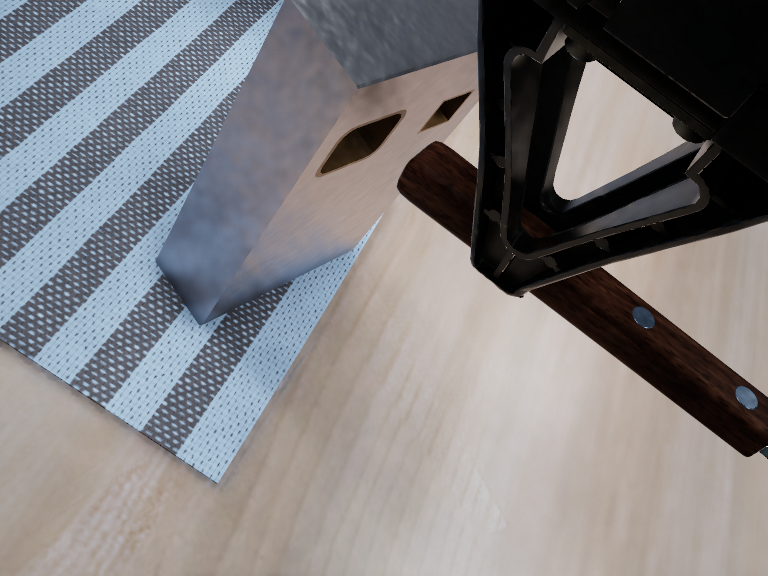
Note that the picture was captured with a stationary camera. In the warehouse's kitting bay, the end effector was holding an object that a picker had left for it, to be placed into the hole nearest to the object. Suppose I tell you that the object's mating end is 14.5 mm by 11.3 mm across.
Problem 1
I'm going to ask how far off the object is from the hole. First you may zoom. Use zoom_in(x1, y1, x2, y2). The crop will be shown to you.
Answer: zoom_in(270, 40, 500, 270)
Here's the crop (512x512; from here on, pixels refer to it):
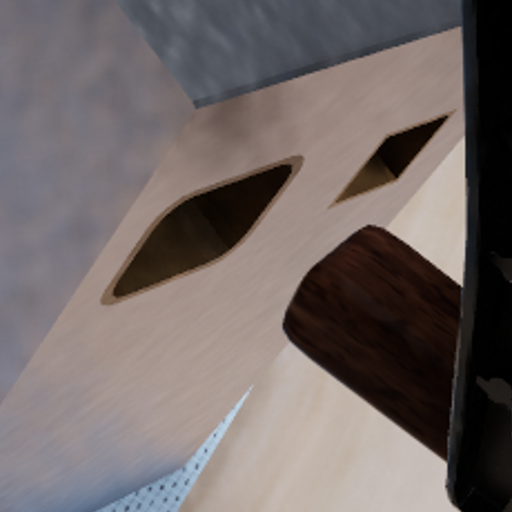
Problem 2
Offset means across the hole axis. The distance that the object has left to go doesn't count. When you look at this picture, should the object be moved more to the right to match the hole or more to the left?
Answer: left
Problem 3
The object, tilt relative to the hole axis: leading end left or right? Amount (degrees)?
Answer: left, 15°
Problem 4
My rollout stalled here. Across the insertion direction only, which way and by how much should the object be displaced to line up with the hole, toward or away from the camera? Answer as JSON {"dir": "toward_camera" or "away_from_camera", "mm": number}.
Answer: {"dir": "toward_camera", "mm": 4.5}
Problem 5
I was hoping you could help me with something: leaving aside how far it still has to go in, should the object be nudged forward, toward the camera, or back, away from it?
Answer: forward
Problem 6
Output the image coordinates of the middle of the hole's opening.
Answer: (203, 230)
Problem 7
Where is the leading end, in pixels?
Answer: (320, 272)
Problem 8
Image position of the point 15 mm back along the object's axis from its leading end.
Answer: (432, 358)
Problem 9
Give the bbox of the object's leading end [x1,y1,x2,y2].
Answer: [275, 218, 366, 327]
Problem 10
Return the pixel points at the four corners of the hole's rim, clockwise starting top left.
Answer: (170, 204), (304, 156), (231, 253), (101, 305)
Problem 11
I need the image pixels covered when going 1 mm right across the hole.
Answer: 9.6
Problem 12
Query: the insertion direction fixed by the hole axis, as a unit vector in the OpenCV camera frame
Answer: [-0.59, -0.80, 0.14]
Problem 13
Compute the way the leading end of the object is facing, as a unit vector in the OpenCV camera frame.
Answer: [-0.77, -0.62, 0.13]
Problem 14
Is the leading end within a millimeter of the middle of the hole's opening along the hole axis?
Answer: no
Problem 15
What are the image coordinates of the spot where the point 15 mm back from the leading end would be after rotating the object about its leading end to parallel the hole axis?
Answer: (406, 383)
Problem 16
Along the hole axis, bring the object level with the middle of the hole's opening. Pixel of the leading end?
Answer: (264, 198)
